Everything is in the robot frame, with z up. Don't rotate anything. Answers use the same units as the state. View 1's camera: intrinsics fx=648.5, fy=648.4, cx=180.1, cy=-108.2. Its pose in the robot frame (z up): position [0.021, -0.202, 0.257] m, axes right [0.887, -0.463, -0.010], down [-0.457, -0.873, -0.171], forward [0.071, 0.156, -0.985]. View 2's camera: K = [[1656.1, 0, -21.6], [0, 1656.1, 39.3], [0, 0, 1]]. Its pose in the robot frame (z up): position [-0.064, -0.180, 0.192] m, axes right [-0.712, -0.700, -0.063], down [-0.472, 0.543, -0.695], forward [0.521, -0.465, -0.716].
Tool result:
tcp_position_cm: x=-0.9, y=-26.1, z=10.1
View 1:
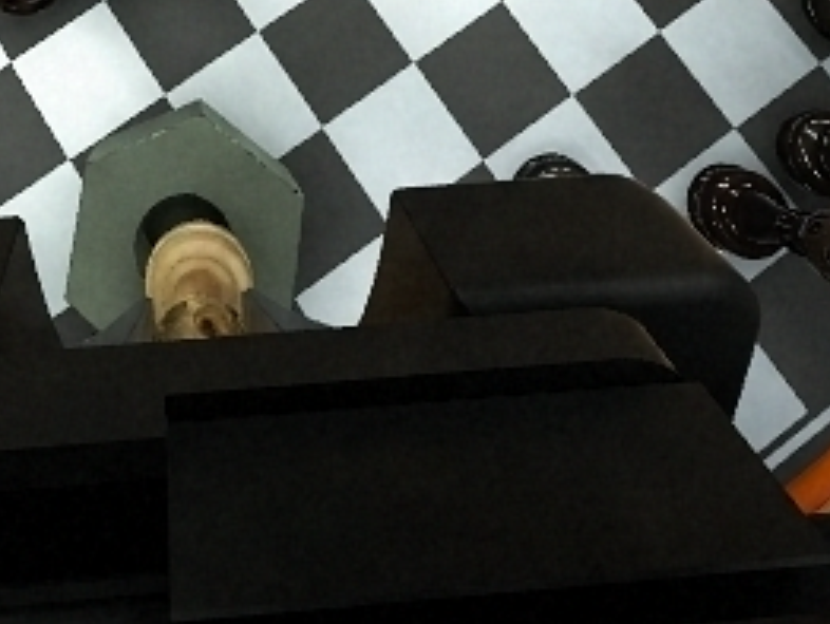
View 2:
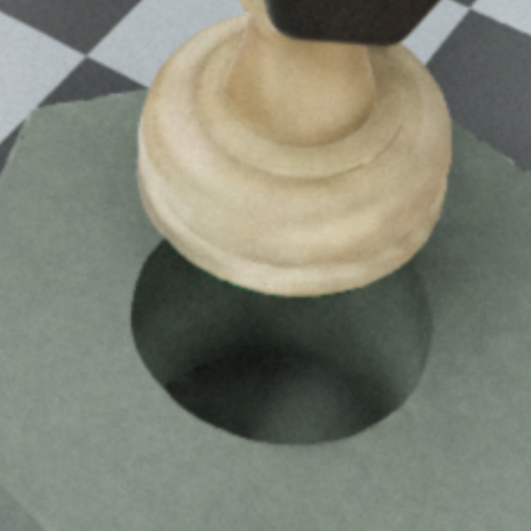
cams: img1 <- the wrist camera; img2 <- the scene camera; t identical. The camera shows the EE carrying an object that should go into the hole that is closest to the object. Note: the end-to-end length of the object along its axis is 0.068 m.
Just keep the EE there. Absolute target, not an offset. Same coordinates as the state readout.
x=-0.9, y=-26.1, z=10.1

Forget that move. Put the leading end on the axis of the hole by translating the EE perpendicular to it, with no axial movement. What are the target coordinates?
x=-1.2, y=-25.8, z=10.1
